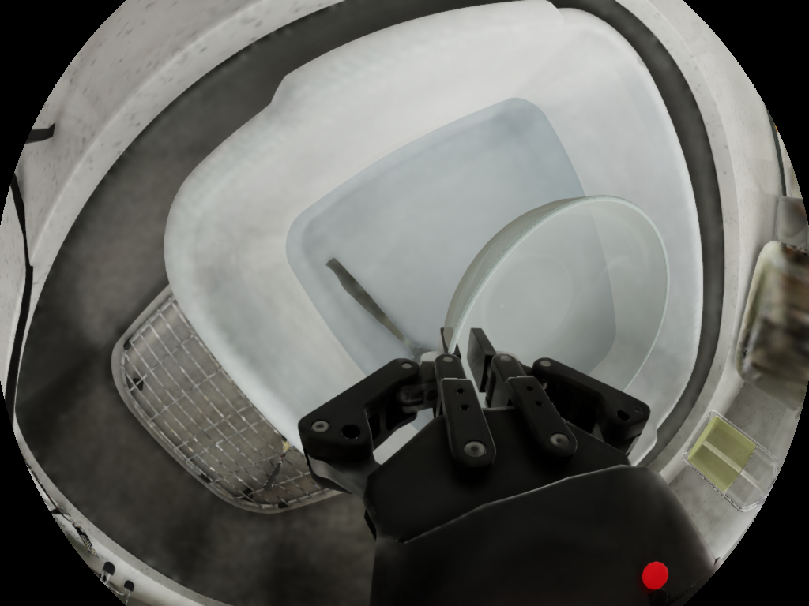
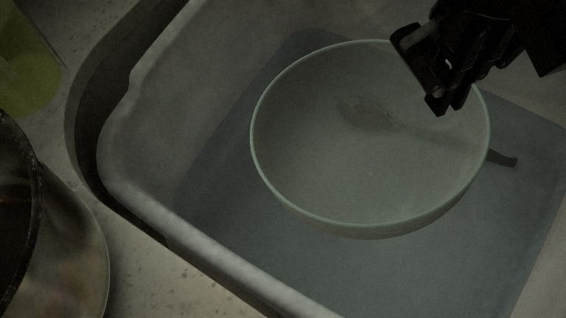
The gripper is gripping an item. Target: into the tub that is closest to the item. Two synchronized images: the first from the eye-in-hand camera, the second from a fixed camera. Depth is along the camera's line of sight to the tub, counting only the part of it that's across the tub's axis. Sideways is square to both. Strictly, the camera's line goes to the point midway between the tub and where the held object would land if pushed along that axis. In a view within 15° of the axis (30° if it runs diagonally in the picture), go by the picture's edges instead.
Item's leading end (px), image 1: (533, 305)
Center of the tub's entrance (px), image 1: (509, 308)
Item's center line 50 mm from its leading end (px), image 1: (570, 337)
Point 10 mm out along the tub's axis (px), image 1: (514, 312)
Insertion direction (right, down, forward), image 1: [-0.16, -0.29, 0.94]
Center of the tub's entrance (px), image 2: (369, 170)
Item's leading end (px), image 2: (368, 170)
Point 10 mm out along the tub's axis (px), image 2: (369, 165)
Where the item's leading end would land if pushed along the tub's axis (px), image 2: (368, 182)
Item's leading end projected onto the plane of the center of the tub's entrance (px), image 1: (517, 297)
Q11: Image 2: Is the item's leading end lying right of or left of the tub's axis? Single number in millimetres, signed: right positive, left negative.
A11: -1
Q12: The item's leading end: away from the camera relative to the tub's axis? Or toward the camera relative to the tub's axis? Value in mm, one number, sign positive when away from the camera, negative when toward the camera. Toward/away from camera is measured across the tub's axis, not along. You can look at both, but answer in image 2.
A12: -13
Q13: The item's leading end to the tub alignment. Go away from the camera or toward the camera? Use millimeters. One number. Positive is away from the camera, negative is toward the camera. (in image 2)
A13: 13
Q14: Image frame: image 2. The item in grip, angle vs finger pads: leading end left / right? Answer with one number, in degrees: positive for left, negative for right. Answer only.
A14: -9
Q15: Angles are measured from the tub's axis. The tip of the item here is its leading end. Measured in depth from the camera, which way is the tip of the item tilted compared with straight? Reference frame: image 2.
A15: Toward the camera
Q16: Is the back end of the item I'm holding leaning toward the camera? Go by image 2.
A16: No.
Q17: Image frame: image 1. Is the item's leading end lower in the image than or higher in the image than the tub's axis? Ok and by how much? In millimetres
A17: Higher, 12 mm
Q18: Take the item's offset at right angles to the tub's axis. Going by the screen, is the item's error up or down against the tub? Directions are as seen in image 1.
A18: The error is up on the screen.
